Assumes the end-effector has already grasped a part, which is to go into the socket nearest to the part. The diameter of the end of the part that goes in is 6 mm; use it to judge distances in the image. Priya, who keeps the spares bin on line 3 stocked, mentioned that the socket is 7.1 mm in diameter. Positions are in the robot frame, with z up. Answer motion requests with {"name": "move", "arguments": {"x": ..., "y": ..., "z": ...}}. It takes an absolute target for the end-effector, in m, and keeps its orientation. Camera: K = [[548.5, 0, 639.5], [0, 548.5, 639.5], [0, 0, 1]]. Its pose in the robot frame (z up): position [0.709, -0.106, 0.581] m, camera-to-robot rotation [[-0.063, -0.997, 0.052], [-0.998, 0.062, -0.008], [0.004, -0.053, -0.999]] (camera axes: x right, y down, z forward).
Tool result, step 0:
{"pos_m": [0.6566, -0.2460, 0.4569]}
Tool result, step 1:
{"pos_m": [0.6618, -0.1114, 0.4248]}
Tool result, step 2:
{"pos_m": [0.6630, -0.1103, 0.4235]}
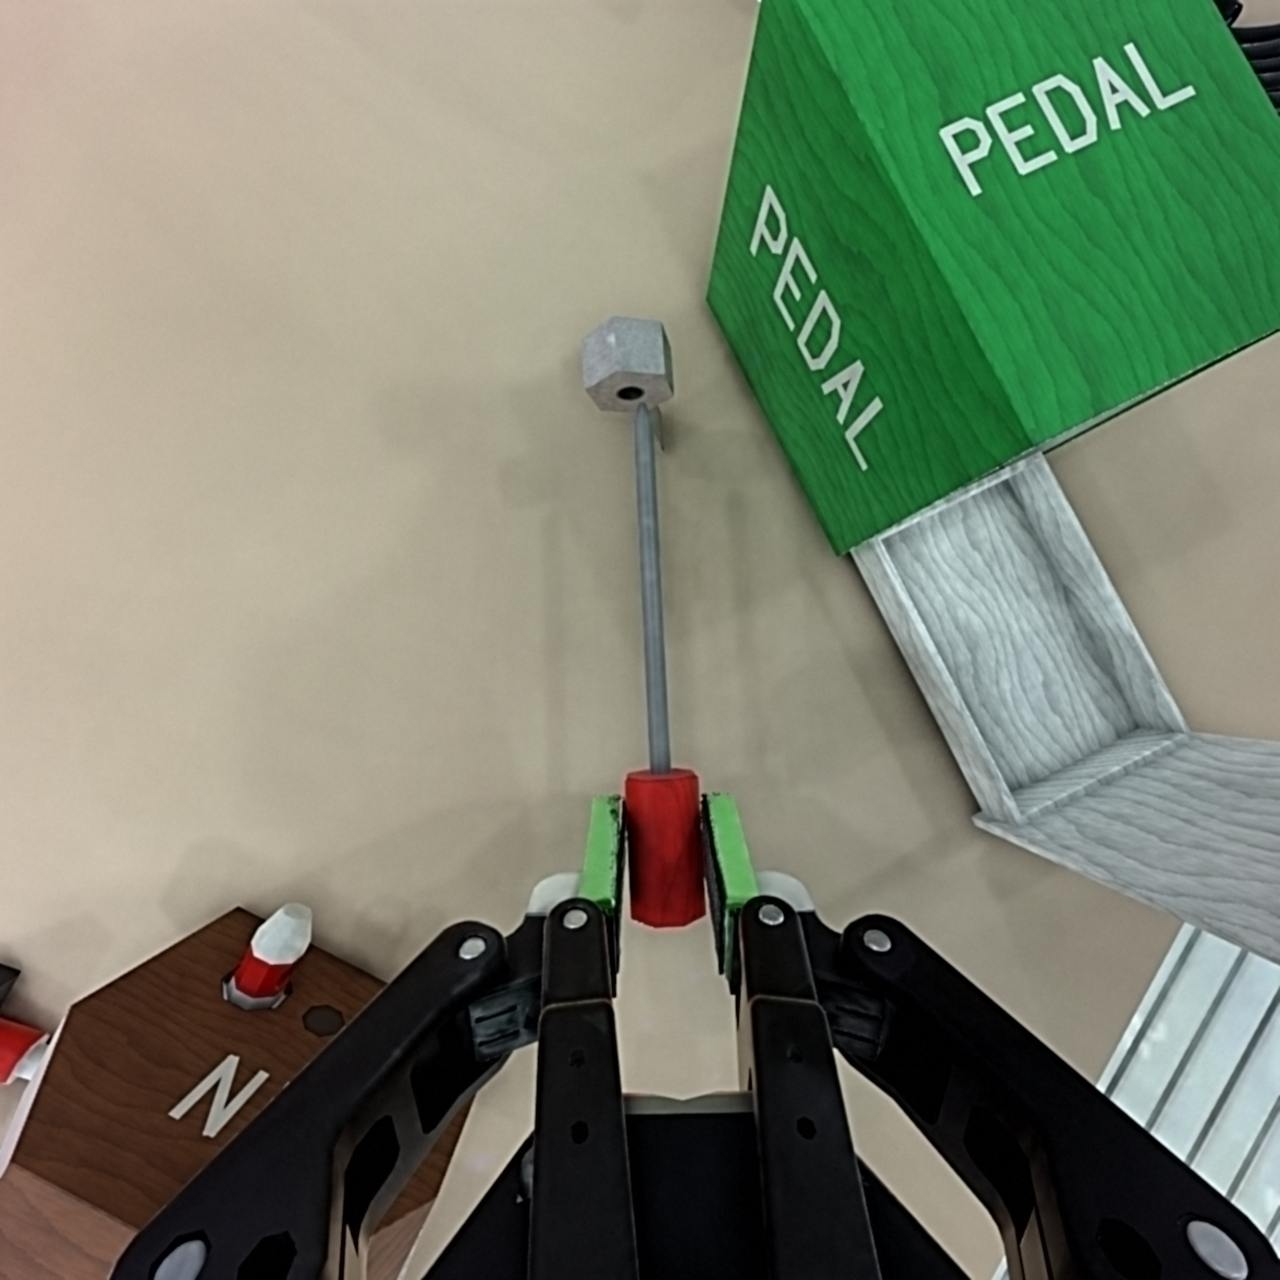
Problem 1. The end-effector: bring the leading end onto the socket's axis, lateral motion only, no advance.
{"name": "move", "arguments": {"x": 0.6630, "y": -0.1071, "z": 0.4233}}
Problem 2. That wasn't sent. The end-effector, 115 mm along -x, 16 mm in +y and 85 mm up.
{"name": "move", "arguments": {"x": 0.5480, "y": -0.0943, "z": 0.5085}}
